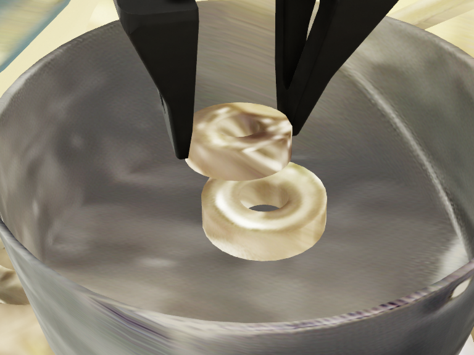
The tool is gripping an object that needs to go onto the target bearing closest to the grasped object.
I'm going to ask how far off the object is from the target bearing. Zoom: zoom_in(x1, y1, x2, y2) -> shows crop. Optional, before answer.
zoom_in(100, 40, 380, 320)
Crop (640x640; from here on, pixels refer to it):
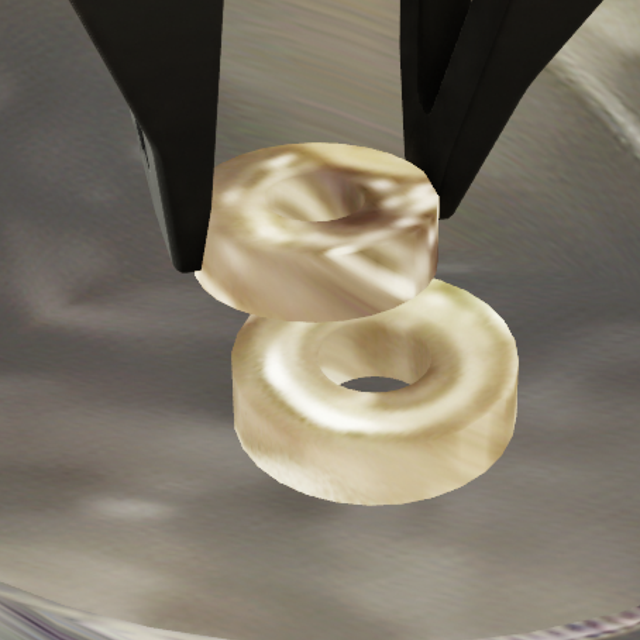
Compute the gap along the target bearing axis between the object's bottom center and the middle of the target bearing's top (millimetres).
12 mm
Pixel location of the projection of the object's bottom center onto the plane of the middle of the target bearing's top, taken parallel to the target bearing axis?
(316, 329)
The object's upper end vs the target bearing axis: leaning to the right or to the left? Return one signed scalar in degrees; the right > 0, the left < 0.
0
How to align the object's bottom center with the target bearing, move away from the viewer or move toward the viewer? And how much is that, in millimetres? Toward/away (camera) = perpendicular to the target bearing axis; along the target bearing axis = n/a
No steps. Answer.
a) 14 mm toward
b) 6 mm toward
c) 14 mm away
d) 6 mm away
b
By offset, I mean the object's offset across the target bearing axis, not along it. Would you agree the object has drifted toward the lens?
No
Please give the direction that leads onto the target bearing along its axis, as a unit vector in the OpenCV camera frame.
[0.01, 0.79, 0.61]
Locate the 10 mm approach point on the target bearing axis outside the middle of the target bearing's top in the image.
(374, 299)
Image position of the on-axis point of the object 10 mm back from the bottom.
(314, 197)
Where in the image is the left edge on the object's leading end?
(193, 262)
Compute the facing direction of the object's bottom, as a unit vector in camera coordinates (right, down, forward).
[0.01, 0.87, 0.50]
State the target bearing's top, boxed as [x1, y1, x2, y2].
[232, 270, 518, 449]
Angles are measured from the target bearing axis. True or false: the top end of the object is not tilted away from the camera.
False
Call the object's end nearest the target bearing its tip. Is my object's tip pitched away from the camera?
No.
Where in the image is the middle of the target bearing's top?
(374, 356)
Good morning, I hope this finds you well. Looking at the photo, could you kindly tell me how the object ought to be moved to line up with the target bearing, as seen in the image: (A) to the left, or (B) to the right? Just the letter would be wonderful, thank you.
B
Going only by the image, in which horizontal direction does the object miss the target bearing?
Leftward
